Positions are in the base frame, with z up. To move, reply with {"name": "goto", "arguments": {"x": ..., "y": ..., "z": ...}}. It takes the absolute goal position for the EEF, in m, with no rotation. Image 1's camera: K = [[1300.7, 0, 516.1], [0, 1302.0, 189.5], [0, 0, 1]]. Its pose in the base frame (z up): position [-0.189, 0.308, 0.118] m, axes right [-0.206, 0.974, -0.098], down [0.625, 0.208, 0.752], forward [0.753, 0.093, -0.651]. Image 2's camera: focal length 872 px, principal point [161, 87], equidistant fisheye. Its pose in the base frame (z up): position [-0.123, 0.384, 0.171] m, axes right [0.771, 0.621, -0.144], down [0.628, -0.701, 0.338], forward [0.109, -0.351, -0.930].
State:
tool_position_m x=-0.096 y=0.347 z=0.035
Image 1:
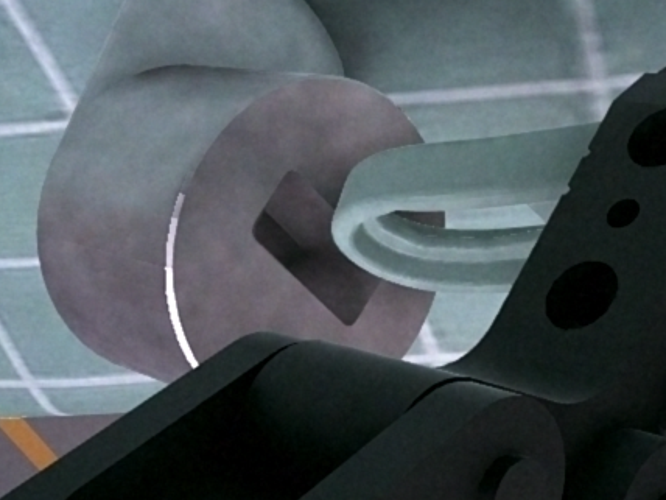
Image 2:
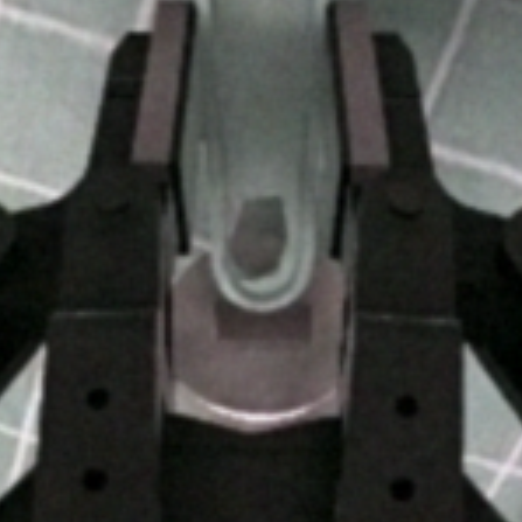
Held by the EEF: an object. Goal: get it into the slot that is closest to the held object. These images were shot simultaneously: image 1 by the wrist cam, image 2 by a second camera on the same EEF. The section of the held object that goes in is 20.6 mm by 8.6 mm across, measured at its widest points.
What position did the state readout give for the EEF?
x=-0.096 y=0.347 z=0.035
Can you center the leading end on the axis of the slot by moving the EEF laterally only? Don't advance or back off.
{"name": "goto", "arguments": {"x": -0.095, "y": 0.346, "z": 0.038}}
